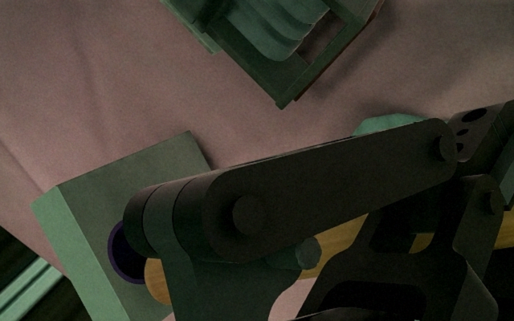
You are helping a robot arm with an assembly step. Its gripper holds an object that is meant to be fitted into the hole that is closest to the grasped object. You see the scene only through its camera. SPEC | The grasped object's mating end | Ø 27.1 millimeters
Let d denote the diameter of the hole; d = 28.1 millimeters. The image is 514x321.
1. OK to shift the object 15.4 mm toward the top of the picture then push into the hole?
No. Tilt the object's rear end 4 degrees toward the top of the picture and 4 degrees toward the viewer, pivoting on its leading end. Then make that move, and slide it straight in.
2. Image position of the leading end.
(166, 274)
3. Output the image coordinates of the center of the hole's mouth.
(138, 249)
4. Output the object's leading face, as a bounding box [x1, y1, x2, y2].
[142, 245, 188, 305]
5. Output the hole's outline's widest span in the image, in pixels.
59 px
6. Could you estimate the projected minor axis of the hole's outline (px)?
51 px
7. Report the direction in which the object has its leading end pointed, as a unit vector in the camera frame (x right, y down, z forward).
[-0.75, 0.29, 0.60]
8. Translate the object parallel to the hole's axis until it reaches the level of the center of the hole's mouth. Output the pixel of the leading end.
(149, 280)
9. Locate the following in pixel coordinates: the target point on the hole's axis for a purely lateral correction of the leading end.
(155, 242)
